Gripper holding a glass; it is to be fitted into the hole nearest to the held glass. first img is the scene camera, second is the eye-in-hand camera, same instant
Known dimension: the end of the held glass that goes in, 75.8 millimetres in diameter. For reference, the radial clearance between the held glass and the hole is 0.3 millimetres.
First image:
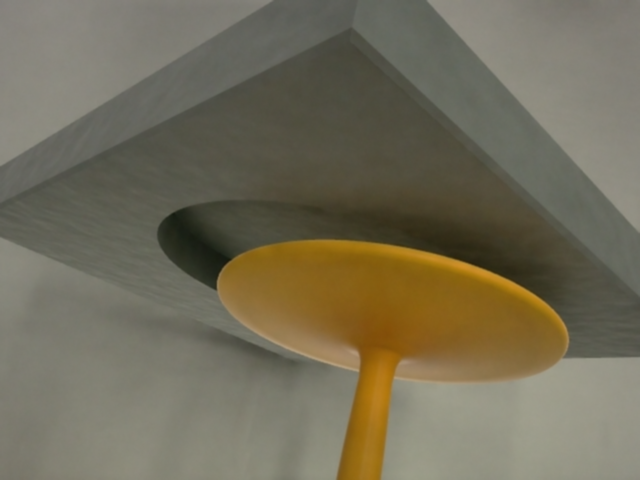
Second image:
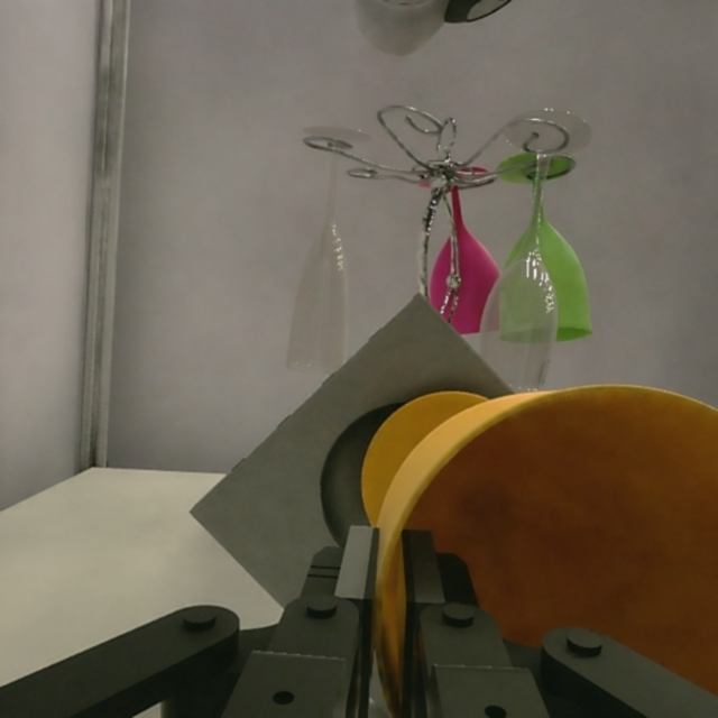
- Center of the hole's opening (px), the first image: (317, 278)
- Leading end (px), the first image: (385, 319)
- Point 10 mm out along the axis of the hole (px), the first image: (308, 318)
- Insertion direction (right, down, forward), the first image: [0.20, -0.90, 0.39]
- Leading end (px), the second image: (451, 482)
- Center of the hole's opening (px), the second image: (408, 490)
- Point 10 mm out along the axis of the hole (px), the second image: (411, 495)
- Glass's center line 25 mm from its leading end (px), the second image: (463, 491)
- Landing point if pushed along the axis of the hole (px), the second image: (448, 478)
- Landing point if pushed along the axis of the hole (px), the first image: (391, 284)
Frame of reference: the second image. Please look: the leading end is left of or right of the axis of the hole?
Right
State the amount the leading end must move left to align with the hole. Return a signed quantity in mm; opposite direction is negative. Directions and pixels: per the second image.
17.3
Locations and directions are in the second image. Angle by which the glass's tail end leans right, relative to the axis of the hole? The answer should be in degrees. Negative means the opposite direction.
-0.3
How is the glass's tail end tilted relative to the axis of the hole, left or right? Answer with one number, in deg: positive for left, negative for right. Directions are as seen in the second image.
0.3
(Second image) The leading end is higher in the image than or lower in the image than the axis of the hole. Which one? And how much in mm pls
5.3 mm higher
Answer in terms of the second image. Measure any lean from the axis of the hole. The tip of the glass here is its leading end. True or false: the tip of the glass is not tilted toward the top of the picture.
True
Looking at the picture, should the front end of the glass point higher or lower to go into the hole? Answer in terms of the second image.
higher
